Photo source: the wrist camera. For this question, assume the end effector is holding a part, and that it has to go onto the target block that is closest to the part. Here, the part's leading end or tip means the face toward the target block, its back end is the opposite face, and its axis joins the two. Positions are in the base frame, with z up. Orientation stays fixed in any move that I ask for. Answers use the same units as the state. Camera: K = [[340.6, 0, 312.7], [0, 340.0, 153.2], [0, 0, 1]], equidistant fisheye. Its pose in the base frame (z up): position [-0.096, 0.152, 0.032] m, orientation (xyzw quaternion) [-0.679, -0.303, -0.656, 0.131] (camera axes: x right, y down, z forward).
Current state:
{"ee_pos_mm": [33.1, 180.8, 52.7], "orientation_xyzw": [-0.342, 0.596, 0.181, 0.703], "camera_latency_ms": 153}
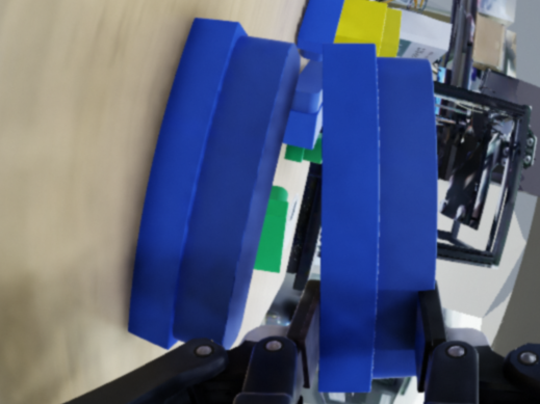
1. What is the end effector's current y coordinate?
180.8

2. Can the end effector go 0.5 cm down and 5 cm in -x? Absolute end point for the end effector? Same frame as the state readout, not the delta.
[-16.9, 180.8, 47.7]
